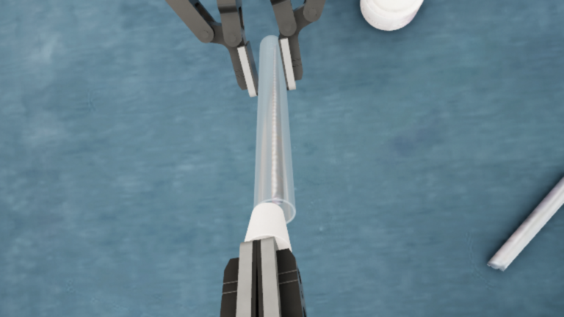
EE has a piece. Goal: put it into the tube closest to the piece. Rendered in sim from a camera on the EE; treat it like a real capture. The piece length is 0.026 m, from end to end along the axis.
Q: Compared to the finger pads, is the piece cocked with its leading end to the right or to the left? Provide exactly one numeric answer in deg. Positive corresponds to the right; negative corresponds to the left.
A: +1

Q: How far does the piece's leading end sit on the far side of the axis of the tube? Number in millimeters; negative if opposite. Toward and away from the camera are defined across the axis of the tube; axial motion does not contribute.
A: -4

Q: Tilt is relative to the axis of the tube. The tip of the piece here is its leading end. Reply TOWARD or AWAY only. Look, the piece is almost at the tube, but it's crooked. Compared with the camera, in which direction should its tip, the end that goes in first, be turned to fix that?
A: TOWARD

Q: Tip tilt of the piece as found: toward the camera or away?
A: As found, the tip is tilted 10° away from the camera.

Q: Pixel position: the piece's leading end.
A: x=267, y=214

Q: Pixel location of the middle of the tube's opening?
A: x=274, y=213

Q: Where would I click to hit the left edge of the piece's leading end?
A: x=251, y=214

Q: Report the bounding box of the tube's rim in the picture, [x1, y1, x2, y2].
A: [256, 200, 292, 225]

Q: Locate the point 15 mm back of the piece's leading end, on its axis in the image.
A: x=267, y=235

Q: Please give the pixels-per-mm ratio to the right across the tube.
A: 2.0

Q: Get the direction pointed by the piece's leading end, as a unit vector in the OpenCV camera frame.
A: [-0.02, -0.51, 0.86]

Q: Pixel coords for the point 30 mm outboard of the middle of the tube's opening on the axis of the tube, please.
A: x=275, y=266

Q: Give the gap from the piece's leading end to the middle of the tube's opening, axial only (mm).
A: 4 mm

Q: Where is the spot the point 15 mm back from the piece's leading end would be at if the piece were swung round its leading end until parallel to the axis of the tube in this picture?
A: x=267, y=239

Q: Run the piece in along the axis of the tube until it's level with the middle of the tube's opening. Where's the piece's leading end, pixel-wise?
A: x=267, y=207

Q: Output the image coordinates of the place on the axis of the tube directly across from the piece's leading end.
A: x=274, y=220
